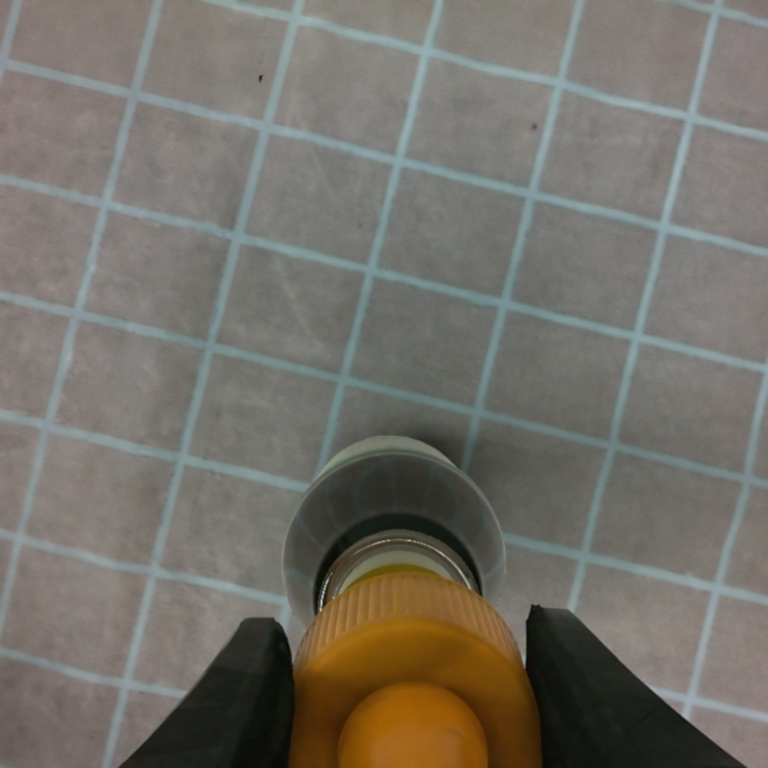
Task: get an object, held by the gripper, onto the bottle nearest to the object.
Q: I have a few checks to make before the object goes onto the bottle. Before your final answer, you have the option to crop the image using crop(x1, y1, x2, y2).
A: crop(220, 348, 640, 768)
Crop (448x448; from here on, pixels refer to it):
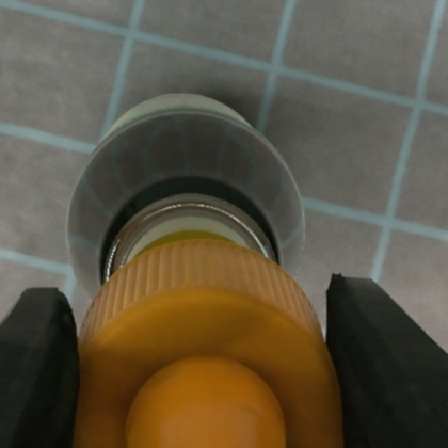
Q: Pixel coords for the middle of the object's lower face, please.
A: (200, 360)
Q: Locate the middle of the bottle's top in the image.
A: (192, 309)
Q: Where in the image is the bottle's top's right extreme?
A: (272, 301)
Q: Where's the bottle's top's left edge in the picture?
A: (113, 317)
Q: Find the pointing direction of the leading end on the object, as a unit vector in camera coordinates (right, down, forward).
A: [-0.01, -0.04, 1.00]
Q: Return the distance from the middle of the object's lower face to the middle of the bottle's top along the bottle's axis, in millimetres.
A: 32.6
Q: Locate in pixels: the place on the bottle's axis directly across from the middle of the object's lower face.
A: (199, 381)
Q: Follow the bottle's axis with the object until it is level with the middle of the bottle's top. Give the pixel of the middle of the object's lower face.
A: (193, 293)
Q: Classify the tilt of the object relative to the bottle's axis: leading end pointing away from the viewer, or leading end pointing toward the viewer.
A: toward
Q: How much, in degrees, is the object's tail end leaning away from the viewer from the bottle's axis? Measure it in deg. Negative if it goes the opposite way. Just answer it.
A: 3
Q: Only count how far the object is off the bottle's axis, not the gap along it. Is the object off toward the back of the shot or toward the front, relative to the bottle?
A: Toward the front
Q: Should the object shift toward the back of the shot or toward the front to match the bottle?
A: Toward the back
